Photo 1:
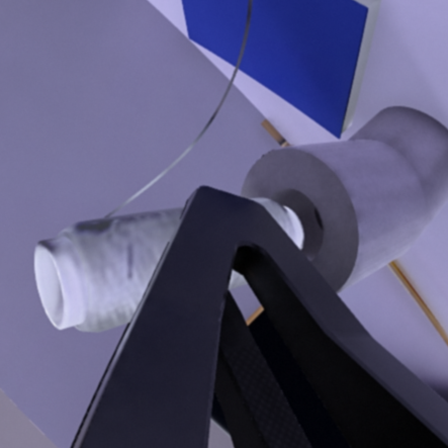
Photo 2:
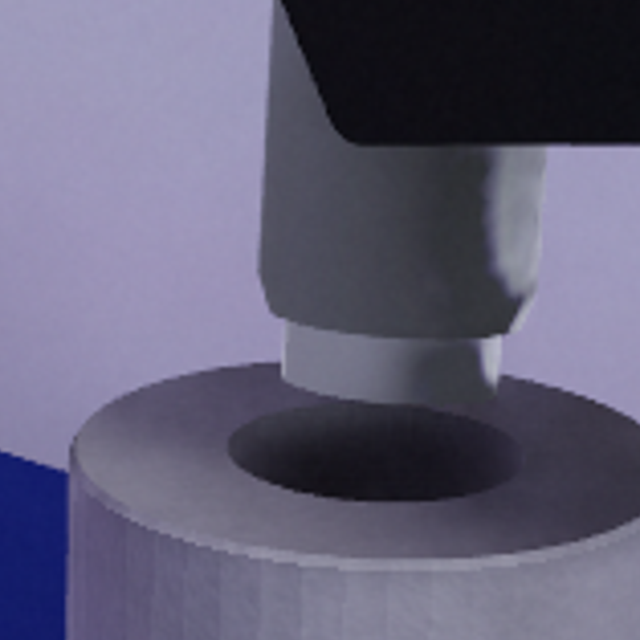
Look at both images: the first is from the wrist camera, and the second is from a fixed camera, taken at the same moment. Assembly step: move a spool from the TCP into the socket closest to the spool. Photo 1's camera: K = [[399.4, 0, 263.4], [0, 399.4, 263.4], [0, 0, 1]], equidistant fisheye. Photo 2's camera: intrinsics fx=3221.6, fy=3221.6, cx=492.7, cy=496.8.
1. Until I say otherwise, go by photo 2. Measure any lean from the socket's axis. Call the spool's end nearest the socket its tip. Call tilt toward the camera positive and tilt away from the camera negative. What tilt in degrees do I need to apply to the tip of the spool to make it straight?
-7.2°
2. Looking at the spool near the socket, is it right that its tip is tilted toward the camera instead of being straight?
Yes
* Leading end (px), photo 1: (280, 233)
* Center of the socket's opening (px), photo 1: (291, 227)
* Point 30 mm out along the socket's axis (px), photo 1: (196, 259)
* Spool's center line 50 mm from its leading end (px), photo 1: (91, 276)
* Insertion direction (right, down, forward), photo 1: [0.70, -0.28, 0.65]
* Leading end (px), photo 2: (389, 385)
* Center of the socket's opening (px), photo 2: (376, 450)
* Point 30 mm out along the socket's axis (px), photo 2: (396, 10)
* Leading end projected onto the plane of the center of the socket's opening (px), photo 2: (386, 453)
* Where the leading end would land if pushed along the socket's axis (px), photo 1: (293, 229)
